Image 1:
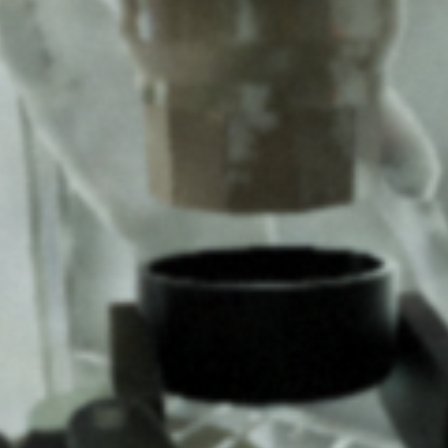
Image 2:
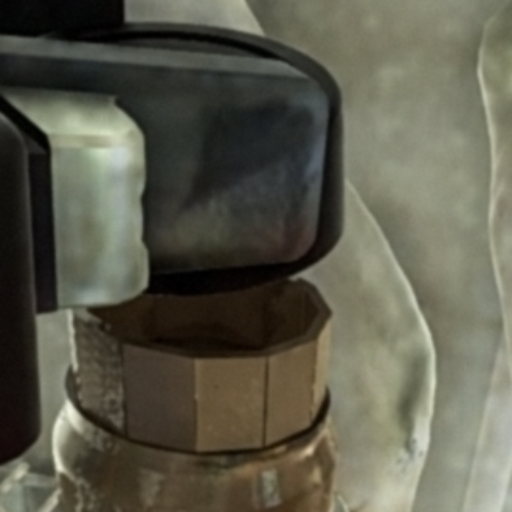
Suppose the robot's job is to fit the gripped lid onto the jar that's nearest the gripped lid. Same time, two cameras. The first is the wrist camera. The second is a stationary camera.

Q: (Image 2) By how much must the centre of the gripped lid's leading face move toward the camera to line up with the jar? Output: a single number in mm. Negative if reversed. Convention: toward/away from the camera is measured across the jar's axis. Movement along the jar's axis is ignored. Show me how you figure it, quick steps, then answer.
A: Image 2: leading end at (189, 214), jar at (203, 296)
Image 1: leading end at (266, 263), jar at (264, 183)
Let g be the gap along the axis, d the offset away from image 2's camera, and s the offset to the right in image 2
s ≈ -2.0 mm
In image 2 it looks 11.4 mm out along the axis: 0.9 g + 0.43 d = 11.4
In image 1 it looks 0.1 mm across the axis (right is positive): 0.77 d - 0.64 s = 0.1
Solving: g = 13.4 mm, d = -1.5 mm
Final answer: -1.5
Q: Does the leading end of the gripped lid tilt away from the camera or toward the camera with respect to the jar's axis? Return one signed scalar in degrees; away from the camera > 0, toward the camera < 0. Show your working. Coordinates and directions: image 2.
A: Leading end at (189, 214)
10 mm back along its center line: (177, 145)
If it were straight, that would be at (188, 143)
The difference has a component of 2.6 px toward the camera
At about 2.35 px/mm, that's 2.6 / 2.35 = 1.1 mm
Its rear end leans asin(1.1 / 10) = 6° that way, so its leading end points away from the camera
Final answer: 6
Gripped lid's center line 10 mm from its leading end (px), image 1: (267, 321)
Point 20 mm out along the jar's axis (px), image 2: (204, 166)
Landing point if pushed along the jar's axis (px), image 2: (189, 300)
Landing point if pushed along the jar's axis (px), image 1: (265, 187)
